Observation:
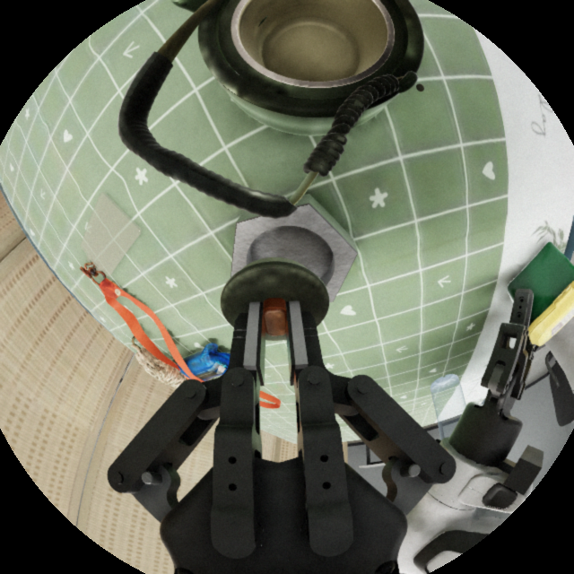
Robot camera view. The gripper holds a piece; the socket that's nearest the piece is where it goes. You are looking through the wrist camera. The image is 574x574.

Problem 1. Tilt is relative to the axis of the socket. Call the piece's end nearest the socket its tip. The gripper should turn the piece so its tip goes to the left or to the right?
So the tip goes to the right.

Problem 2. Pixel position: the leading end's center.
(274, 292)

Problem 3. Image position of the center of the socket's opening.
(290, 266)

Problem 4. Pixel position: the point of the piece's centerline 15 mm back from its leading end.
(275, 311)

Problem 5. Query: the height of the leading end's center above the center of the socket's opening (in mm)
27 mm

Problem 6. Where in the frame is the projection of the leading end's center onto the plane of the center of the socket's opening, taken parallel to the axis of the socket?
(279, 265)

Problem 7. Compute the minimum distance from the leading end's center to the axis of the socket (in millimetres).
7 mm
